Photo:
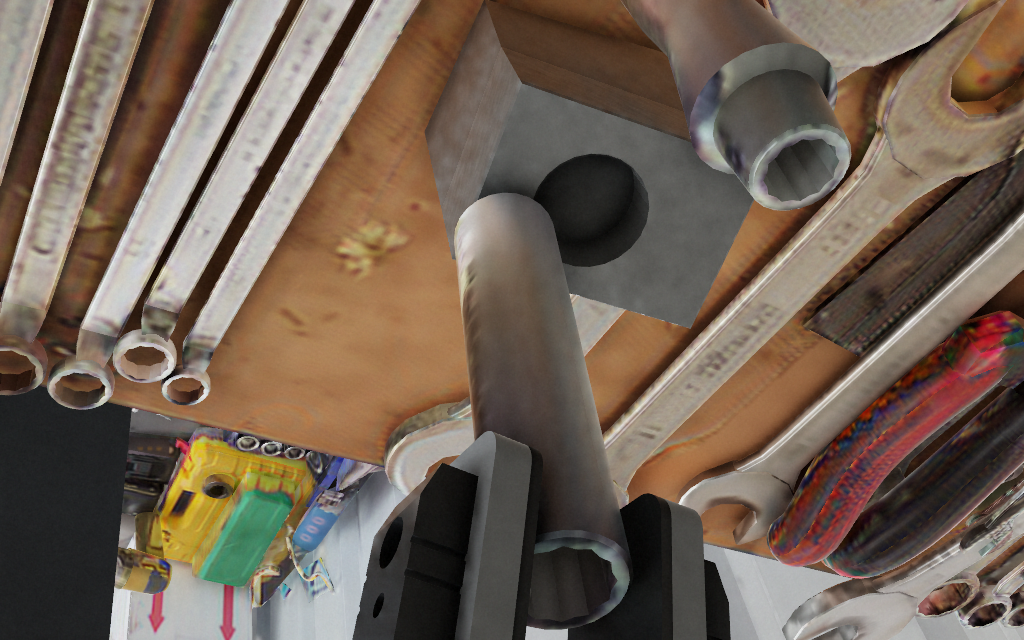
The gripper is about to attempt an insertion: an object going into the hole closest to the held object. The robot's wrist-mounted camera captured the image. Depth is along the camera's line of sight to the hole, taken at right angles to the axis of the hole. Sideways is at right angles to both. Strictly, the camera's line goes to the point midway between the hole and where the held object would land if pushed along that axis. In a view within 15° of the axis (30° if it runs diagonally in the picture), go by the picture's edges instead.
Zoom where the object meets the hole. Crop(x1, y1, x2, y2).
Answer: crop(310, 100, 730, 520)
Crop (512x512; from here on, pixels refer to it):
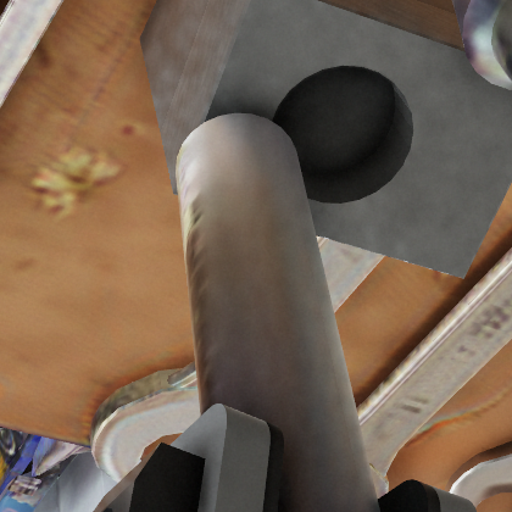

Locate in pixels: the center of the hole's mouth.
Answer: (341, 136)

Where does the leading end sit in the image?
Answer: (237, 168)

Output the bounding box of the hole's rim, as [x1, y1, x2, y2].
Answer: [268, 65, 413, 203]

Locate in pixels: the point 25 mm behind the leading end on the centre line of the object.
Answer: (251, 254)

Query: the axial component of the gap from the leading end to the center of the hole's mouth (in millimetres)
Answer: 1.5 mm

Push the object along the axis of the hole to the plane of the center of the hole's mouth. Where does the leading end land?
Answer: (235, 164)

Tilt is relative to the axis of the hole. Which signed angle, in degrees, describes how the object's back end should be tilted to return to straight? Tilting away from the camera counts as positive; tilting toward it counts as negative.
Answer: -6°

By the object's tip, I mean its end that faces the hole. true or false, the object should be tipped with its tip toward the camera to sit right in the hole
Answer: false
